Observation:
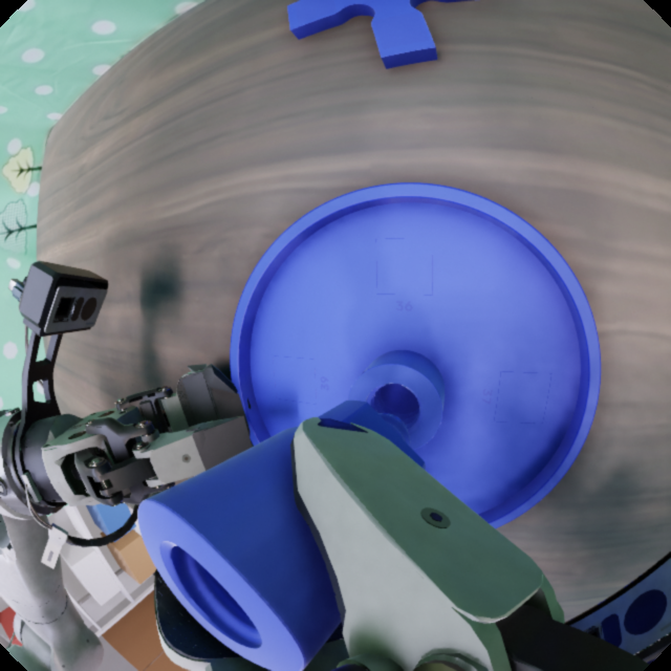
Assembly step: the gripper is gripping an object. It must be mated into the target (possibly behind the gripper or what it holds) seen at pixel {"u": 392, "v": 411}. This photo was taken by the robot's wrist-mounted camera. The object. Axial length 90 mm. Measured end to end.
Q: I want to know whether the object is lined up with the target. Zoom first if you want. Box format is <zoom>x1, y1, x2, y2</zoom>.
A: <zoom>130, 280, 480, 630</zoom>
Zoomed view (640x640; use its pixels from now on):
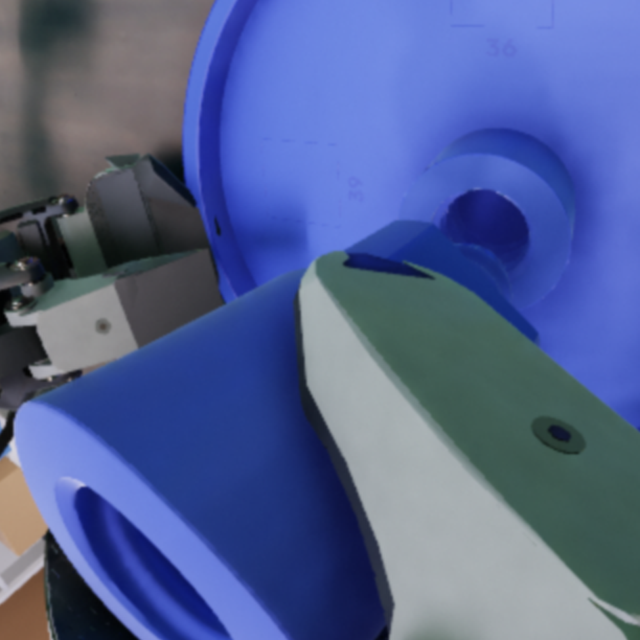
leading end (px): (470, 279)
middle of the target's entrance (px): (479, 239)
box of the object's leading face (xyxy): [433, 240, 510, 316]
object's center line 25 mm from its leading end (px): (421, 330)
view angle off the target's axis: 27°
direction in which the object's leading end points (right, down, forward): [0.49, -0.10, 0.87]
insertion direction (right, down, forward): [0.36, -0.19, 0.91]
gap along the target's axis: 17.7 mm
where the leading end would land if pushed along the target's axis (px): (486, 245)
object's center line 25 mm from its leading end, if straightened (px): (439, 344)

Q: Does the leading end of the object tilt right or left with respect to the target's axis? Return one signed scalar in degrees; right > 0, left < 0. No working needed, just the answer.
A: 9

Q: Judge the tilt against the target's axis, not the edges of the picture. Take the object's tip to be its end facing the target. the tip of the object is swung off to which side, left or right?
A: right

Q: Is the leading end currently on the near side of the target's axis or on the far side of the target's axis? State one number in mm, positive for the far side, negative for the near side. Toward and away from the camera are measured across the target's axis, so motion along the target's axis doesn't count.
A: 0.6

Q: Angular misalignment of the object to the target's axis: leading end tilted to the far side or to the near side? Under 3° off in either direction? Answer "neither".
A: neither

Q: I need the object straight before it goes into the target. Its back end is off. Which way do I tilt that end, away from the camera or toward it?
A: Away from the camera.
